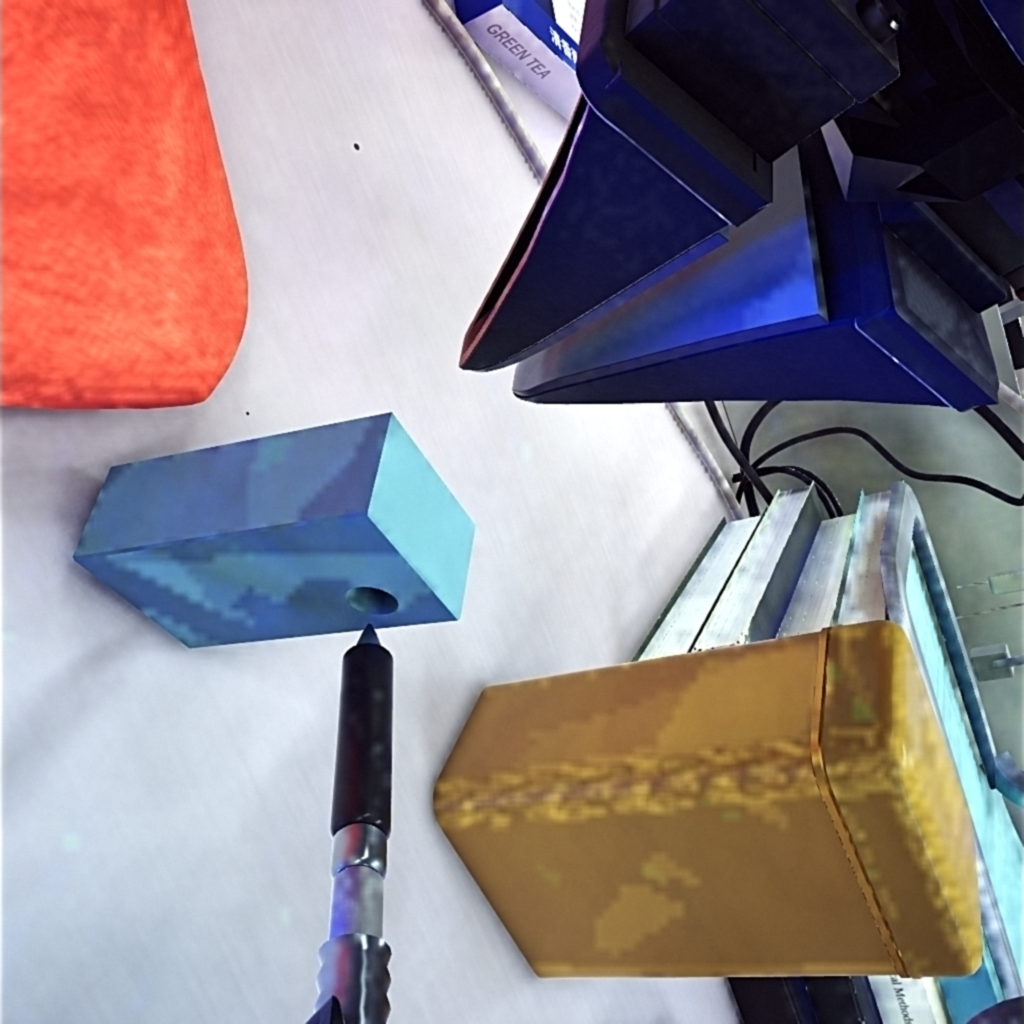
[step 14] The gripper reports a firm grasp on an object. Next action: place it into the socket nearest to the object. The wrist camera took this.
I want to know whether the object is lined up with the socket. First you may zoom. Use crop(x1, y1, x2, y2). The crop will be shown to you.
crop(240, 550, 480, 790)
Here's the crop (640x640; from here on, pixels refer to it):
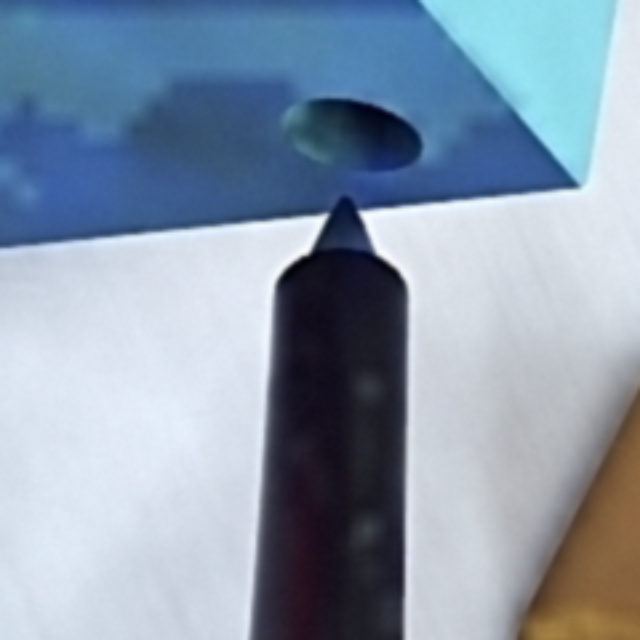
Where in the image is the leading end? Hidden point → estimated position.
(345,201)
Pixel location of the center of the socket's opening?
(351,136)
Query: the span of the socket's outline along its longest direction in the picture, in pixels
144
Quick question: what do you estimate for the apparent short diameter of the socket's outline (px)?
68
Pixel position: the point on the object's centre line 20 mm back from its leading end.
(337,389)
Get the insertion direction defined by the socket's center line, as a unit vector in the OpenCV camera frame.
[0.12, -0.81, 0.57]
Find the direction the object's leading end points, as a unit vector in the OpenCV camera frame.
[-0.08, -0.58, 0.81]
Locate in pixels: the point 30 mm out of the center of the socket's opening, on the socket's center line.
(266,517)
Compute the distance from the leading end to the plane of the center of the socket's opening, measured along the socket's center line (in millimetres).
0.8
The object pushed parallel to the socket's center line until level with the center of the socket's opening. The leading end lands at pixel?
(347,192)
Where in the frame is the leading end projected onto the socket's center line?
(349,145)
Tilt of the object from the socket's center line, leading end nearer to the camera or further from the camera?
Further
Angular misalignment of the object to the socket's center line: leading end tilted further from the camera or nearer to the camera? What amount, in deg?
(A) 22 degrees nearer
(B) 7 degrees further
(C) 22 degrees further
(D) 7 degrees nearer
C
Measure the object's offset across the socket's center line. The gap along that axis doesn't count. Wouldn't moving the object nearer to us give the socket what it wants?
Yes
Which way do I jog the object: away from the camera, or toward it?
toward
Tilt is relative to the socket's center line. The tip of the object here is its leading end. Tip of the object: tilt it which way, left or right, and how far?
7° to the right
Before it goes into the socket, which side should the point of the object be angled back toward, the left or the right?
It should be angled back toward the right.
